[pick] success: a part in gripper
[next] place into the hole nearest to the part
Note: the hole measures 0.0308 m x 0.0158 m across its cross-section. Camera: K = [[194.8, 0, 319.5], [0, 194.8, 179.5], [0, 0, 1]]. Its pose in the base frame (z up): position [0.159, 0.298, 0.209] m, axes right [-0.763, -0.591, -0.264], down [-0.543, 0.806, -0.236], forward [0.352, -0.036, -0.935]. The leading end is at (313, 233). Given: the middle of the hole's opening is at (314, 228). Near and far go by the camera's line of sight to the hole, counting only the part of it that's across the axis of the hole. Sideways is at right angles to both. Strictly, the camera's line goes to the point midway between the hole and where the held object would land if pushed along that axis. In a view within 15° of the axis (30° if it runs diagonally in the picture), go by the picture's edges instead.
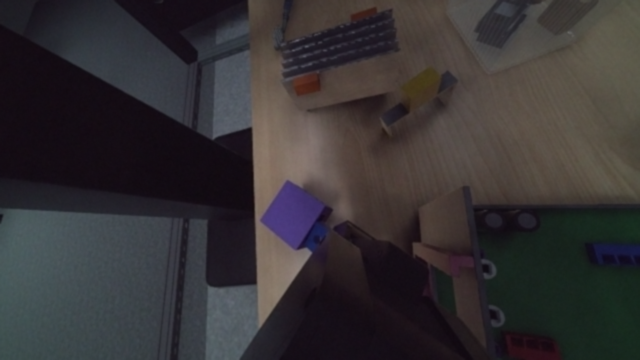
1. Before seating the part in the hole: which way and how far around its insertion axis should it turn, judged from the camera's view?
clockwise 14°

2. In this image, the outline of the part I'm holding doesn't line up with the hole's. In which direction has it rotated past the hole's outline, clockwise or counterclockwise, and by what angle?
Counterclockwise, 14°.

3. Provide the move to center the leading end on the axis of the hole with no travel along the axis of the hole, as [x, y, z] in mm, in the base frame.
[0.2, -3.6, -0.7]

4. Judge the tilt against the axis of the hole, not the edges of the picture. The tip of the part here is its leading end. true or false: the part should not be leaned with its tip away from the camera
true

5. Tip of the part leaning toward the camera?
No

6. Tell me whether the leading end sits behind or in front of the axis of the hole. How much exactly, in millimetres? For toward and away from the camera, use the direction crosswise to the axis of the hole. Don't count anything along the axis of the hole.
Can't tell exactly from this view: somewhere between 7.0 mm in front and 10.0 mm behind. A closer look or another angle would help.

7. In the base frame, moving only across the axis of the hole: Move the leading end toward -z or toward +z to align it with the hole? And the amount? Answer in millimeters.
Hard to tell from this view: somewhere between 12.0 mm -z and 2.0 mm +z. I'd look again from closer, or from another side.

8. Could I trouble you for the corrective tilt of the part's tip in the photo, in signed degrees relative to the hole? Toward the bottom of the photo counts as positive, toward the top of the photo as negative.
+3°

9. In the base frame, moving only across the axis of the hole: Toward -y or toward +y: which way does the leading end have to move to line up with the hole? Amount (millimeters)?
3.6 mm -y

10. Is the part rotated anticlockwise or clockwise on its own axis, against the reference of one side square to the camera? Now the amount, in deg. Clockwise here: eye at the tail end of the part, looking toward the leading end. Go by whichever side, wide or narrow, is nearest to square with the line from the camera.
26° anticlockwise

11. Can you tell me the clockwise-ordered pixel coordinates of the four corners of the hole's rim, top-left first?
(321, 214), (325, 215), (308, 241), (302, 242)

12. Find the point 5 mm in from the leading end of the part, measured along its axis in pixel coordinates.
(317, 236)

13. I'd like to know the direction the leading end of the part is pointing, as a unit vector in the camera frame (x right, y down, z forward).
[-0.69, -0.44, 0.57]

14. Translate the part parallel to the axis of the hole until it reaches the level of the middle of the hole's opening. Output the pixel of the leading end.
(312, 231)

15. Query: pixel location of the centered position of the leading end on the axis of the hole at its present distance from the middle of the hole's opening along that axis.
(316, 229)
